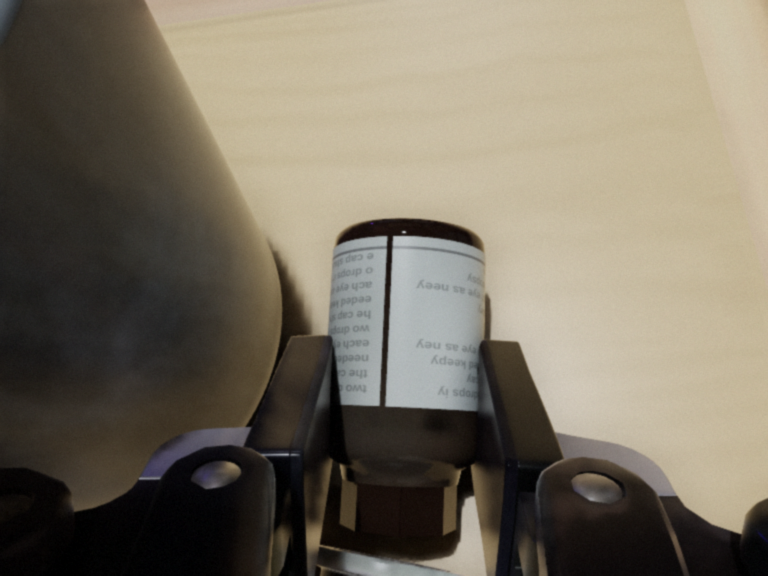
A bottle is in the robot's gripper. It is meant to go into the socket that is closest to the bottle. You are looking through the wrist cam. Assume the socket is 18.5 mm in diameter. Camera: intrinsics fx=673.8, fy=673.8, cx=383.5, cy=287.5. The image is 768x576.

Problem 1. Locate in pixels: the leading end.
[397, 526]

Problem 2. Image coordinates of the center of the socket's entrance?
[391, 559]

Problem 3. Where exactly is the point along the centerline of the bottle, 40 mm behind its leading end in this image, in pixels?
[407, 278]

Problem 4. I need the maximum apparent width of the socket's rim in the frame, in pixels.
126 px

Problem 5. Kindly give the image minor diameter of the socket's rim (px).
2 px

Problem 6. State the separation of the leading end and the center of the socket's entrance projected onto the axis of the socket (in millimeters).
4.9 mm

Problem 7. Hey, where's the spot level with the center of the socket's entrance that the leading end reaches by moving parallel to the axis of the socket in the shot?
[392, 559]

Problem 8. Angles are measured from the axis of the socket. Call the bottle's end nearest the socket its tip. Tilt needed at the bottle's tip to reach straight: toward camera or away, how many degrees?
Toward, 10°

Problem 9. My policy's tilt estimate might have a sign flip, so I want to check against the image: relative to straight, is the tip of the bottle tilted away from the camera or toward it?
The tip is tilted away from the camera.

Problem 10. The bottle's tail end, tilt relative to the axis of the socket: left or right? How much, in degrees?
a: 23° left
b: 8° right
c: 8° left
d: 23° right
c

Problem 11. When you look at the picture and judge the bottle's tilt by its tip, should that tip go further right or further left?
The tip should go further left.
